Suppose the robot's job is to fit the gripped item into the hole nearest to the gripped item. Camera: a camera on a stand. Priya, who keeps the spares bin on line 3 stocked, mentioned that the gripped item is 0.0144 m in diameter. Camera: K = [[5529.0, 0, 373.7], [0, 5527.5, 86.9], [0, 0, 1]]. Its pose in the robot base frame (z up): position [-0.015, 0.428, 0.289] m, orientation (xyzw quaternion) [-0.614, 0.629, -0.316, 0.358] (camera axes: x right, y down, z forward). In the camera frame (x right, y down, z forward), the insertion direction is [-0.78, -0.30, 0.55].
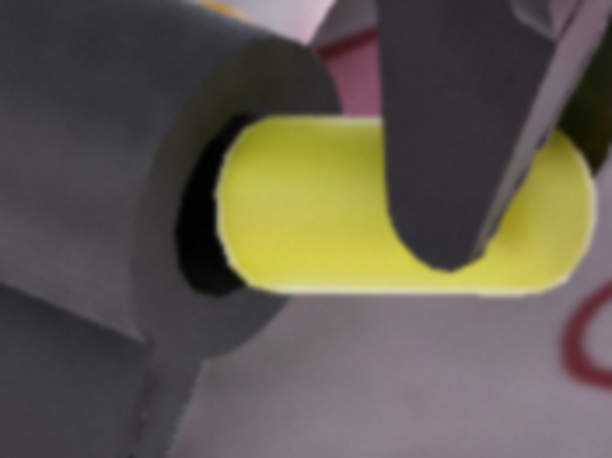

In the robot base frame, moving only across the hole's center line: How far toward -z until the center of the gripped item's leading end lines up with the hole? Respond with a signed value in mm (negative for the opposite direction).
4

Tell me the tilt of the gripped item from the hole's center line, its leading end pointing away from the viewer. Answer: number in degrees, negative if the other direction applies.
8

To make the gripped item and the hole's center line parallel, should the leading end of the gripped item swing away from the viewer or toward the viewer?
Toward

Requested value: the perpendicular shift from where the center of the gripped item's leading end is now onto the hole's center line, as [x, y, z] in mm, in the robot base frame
[2.2, -1.7, -3.5]

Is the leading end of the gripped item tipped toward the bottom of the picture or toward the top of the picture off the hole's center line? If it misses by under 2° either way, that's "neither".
Down

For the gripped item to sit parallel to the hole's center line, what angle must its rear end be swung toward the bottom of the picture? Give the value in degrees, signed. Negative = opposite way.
16

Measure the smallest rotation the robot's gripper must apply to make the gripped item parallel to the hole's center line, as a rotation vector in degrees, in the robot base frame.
[13, -10, -6]

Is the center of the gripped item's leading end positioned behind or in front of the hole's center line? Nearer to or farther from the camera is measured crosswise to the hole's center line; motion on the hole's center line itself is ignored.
In front
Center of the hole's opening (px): (240, 202)
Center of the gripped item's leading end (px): (270, 204)
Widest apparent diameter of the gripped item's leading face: 174 px
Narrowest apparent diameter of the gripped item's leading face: 109 px
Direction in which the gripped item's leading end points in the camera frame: [-0.79, 0.01, 0.62]
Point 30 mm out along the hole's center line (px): (528, 318)
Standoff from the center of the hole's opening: 6 mm
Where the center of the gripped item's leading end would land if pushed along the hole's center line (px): (215, 182)
